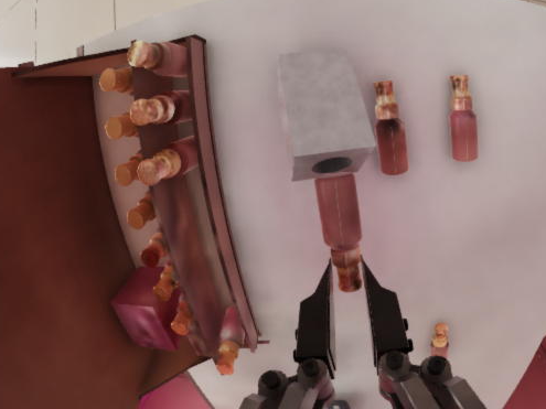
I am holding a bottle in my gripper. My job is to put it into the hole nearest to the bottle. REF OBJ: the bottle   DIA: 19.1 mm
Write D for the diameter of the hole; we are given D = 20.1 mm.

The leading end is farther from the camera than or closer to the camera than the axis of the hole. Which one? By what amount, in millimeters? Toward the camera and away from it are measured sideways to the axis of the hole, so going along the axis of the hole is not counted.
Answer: Closer, 4.4 mm
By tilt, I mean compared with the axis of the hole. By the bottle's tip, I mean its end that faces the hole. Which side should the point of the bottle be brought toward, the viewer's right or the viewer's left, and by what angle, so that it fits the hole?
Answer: The viewer's left, 4°
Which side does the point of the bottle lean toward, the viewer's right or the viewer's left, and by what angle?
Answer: The viewer's right, 4°
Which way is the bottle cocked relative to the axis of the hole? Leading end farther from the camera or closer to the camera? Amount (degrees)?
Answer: Closer, 25 deg
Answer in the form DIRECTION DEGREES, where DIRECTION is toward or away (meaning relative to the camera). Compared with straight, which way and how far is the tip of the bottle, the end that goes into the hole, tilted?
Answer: toward 25
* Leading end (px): (333, 174)
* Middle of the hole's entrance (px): (331, 165)
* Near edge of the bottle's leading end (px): (333, 177)
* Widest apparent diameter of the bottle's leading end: 41 px
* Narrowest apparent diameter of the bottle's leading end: 6 px
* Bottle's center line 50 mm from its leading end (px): (348, 272)
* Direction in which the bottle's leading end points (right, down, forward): [-0.14, -0.97, -0.19]
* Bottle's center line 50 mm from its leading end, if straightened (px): (358, 283)
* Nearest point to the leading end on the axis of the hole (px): (334, 177)
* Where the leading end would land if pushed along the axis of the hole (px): (331, 162)
